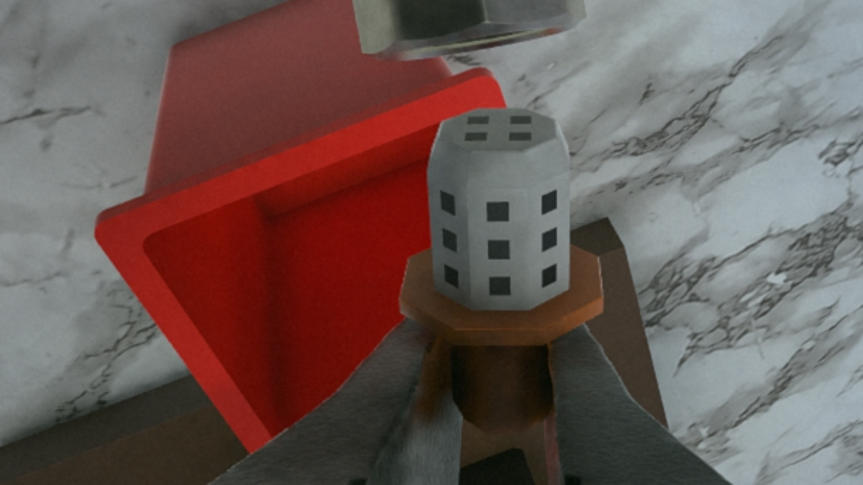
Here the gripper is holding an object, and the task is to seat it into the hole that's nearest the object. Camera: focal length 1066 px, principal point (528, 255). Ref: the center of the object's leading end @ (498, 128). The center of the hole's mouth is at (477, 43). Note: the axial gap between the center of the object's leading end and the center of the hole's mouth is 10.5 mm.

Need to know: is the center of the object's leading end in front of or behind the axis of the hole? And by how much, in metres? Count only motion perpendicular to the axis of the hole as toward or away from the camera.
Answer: Hard to tell from this view: probably between 0.012 m in front and 0.001 m in front. I'd look again from closer, or from another side.

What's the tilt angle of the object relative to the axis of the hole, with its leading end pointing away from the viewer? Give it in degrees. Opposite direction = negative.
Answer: -21

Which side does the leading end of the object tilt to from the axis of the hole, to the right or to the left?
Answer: Right

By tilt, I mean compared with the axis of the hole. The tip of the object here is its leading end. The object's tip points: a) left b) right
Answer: b
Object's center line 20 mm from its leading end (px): (502, 272)
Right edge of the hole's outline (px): (554, 30)
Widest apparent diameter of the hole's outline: 156 px
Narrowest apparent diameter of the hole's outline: 11 px
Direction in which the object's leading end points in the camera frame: [-0.01, -0.88, -0.48]
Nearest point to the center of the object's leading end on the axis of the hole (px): (492, 128)
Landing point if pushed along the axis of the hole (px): (483, 40)
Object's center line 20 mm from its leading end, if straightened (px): (526, 290)
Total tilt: 23°
